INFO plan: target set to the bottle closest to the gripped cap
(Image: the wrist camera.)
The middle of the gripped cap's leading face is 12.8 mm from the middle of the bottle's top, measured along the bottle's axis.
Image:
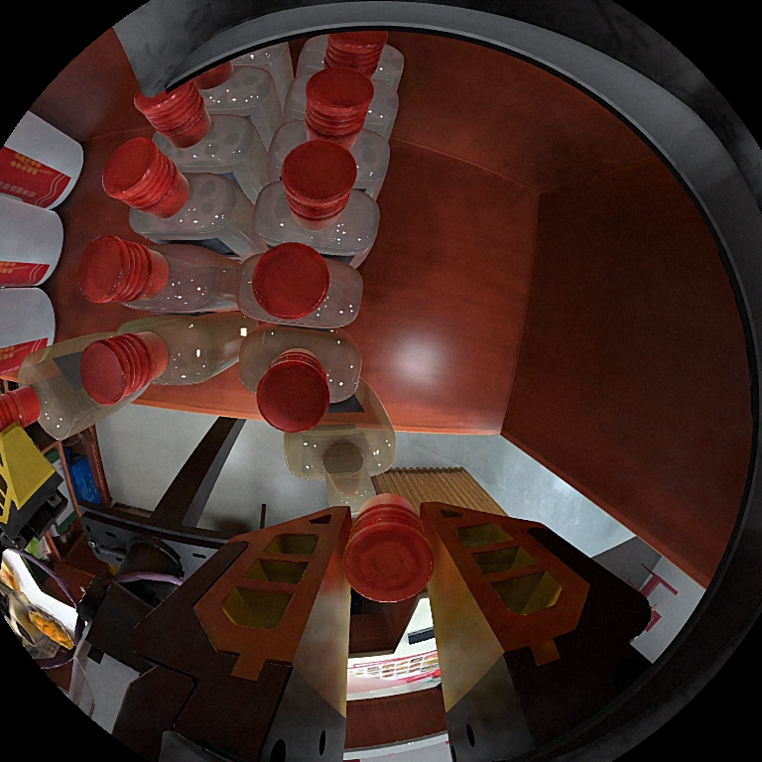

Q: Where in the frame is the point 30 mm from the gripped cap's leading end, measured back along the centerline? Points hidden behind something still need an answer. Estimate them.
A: (388, 556)

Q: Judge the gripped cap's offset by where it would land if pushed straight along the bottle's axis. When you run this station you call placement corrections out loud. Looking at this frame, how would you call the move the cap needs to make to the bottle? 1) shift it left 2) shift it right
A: 1

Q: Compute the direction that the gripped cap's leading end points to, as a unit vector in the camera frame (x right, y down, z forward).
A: [0.01, 0.12, 0.99]

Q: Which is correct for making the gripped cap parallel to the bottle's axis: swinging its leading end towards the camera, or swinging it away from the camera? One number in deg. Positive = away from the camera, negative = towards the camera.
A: -24

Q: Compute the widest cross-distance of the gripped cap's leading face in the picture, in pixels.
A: 59 px

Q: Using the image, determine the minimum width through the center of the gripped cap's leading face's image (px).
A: 54 px

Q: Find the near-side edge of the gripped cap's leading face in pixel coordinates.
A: (380, 493)

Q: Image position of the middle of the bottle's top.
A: (352, 499)

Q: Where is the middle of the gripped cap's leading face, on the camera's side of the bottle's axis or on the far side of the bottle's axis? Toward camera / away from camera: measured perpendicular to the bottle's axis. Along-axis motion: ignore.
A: Far side

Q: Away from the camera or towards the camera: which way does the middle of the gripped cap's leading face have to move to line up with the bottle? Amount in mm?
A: Towards, 4 mm

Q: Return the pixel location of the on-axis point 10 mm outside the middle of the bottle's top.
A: (356, 515)

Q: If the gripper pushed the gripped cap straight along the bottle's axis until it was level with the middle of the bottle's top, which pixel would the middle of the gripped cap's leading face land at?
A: (379, 500)

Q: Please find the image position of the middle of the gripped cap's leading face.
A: (387, 520)

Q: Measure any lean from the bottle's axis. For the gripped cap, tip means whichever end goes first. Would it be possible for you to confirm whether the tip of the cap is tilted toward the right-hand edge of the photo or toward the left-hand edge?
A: It is tilted toward the right-hand edge.
